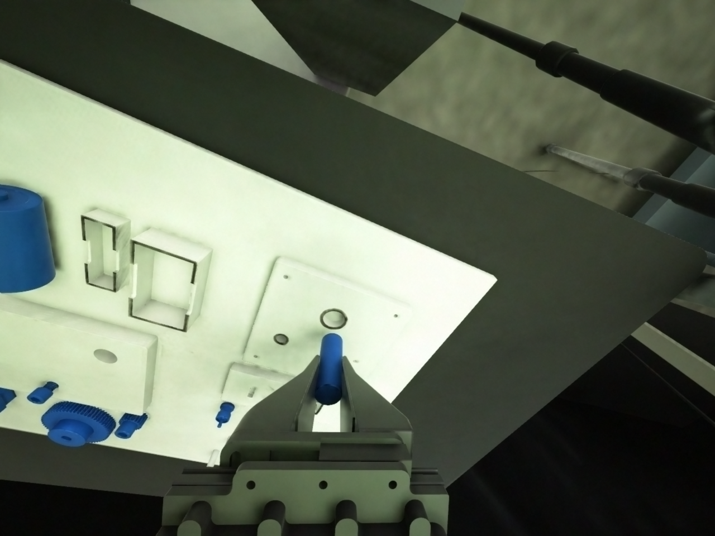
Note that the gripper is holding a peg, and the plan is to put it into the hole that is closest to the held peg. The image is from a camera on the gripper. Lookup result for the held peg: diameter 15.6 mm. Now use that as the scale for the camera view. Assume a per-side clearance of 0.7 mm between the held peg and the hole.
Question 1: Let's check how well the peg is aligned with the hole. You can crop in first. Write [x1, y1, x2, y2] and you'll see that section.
[260, 280, 430, 450]
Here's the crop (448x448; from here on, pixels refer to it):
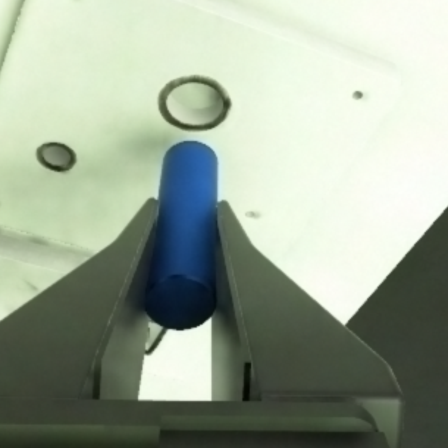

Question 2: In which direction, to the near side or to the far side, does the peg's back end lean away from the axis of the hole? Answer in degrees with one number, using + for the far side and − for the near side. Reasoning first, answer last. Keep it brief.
Leading end at (190, 163)
30 mm back along its center line: (184, 239)
If it were straight, that would be at (182, 255)
The difference has a component of 14.2 px to the near side
At about 2.71 px/mm, that's 14.2 / 2.71 = 5.2 mm
Its back end leans asin(5.2 / 30) = 10° that way, so its leading end points to the far side
Answer: -10

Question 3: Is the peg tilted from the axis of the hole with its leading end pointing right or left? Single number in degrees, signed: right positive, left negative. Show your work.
Leading end at (190, 163)
30 mm back along its center line: (184, 239)
If it were straight, that would be at (182, 255)
The difference has a component of 1.0 px right
At about 4.14 px/mm, that's 1.0 / 4.14 = 0.2 mm
Its back end leans asin(0.2 / 30) = 0° that way
Answer: 0

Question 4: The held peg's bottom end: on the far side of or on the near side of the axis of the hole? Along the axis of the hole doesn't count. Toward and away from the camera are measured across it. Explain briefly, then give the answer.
Leading end at (190, 163), hole at (194, 104)
Gap along the axis ≈ 18.9 mm
Pushed straight in, it lands at (194, 116)
Its miss has a component of 11.9 px to the far side
Scale that way ≈ 2.49 px/mm
Offset = 11.9 / 2.49 = 4.8 mm
Answer: far side

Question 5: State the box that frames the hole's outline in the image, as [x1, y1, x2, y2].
[166, 82, 223, 126]

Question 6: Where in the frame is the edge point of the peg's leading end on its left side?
(162, 161)

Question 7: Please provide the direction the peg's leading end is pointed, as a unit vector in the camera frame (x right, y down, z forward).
[-0.05, -0.35, 0.94]

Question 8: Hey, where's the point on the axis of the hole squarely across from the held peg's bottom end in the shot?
(190, 150)
